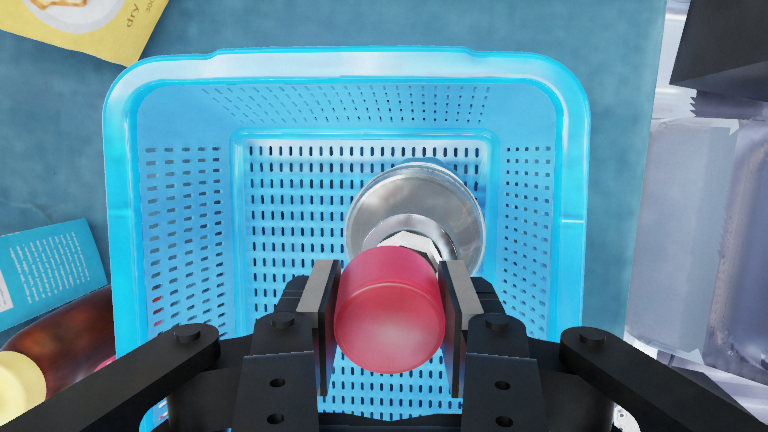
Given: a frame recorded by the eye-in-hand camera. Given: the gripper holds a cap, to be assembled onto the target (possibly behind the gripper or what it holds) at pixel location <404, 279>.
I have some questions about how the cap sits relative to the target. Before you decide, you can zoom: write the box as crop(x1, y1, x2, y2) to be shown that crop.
crop(250, 210, 470, 430)
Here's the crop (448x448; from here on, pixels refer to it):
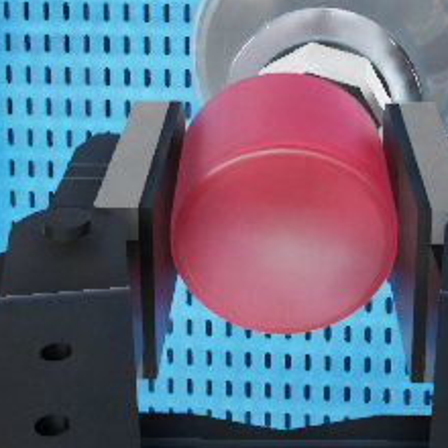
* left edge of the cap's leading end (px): (181, 145)
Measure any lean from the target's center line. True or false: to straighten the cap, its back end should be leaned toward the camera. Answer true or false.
true
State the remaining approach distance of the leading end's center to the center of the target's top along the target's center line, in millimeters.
Can't tell exactly when looking along the axis: probably 0 to 7 mm. A side view would help.
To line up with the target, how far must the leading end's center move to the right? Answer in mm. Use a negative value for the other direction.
+3.7
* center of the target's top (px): (313, 142)
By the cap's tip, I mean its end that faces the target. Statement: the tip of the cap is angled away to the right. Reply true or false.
false
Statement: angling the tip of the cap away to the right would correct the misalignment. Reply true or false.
true
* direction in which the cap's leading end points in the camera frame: [-0.01, -0.37, 0.93]
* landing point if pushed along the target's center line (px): (284, 156)
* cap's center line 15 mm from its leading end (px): (283, 220)
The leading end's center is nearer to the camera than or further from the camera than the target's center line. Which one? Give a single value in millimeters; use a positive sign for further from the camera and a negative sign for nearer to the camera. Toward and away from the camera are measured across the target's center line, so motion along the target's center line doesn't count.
+3.3
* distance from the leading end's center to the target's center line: 5.0 mm
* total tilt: 15°
